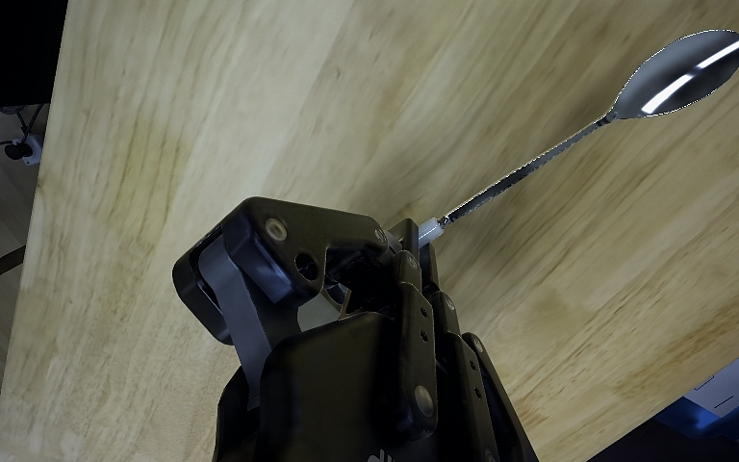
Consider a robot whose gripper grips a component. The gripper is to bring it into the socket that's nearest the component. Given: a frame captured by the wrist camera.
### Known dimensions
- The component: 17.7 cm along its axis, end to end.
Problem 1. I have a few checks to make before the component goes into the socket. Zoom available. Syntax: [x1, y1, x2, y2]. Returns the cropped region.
[280, 260, 380, 360]
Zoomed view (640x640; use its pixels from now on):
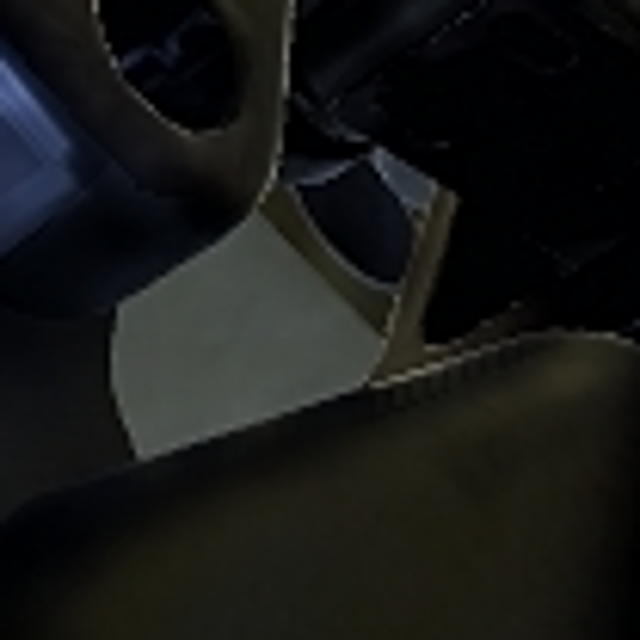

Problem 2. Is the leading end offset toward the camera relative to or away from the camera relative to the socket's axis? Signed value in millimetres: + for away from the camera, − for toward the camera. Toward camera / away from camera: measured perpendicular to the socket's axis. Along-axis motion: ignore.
5.5

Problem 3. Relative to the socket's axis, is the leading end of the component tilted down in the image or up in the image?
Up

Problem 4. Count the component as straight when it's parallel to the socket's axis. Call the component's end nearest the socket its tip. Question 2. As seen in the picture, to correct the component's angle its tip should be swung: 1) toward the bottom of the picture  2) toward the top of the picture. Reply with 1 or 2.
1

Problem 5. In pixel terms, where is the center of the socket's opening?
(356, 207)

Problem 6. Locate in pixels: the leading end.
(390, 174)

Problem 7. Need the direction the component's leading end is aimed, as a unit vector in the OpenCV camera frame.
[-0.78, 0.53, 0.34]

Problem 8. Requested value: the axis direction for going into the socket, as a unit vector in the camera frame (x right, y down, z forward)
[-0.73, 0.60, 0.32]

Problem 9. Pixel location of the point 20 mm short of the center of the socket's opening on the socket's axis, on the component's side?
(538, 66)

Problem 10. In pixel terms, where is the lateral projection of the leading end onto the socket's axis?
(367, 199)

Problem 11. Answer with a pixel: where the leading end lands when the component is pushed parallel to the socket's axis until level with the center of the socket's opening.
(379, 182)
